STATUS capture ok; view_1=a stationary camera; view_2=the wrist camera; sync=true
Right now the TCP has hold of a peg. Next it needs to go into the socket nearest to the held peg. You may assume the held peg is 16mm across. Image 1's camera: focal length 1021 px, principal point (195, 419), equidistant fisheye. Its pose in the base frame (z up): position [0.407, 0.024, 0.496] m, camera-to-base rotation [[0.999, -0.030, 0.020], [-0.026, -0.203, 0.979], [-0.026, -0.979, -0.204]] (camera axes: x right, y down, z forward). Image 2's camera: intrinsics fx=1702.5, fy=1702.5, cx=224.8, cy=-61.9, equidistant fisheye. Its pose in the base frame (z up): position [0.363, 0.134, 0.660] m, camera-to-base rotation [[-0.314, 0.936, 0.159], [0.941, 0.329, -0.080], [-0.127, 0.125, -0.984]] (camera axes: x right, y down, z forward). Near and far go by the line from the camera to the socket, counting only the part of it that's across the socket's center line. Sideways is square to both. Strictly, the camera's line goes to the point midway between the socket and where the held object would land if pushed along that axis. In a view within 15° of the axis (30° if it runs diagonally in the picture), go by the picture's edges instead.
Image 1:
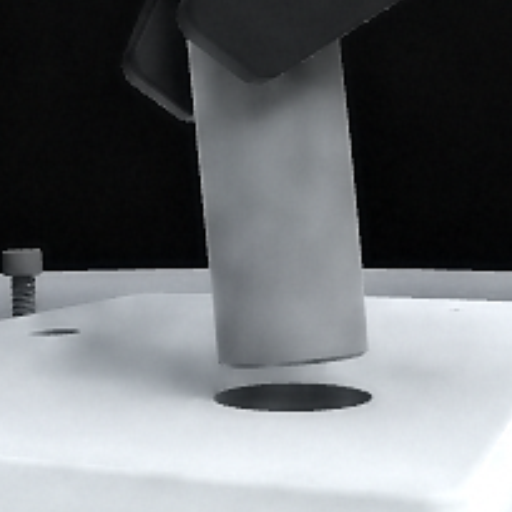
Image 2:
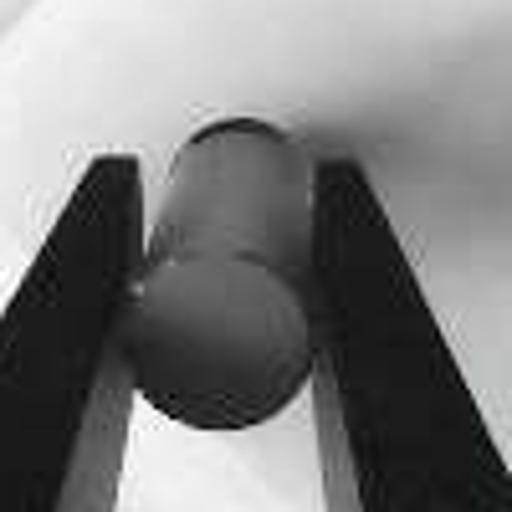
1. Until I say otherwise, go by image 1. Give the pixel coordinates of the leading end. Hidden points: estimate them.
(293, 359)
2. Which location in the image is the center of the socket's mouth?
(292, 395)
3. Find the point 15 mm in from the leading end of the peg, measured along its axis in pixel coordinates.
(281, 218)
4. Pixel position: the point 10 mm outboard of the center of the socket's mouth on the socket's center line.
(291, 302)
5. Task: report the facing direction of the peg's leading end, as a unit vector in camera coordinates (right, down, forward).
[0.09, 0.99, 0.14]
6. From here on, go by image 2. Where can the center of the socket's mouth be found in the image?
(243, 191)
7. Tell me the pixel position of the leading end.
(237, 202)
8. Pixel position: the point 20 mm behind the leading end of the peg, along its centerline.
(231, 249)
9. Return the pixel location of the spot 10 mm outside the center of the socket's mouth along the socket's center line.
(232, 216)
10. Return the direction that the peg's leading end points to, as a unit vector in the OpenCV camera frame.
[0.04, -0.08, 1.00]
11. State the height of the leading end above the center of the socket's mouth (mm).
4
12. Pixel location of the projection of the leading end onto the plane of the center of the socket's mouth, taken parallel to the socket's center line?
(242, 192)
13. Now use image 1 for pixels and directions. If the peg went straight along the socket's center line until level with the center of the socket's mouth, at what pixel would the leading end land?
(293, 395)
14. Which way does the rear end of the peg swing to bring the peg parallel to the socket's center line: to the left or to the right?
right
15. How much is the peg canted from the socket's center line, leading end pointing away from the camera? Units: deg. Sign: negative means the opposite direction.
-3
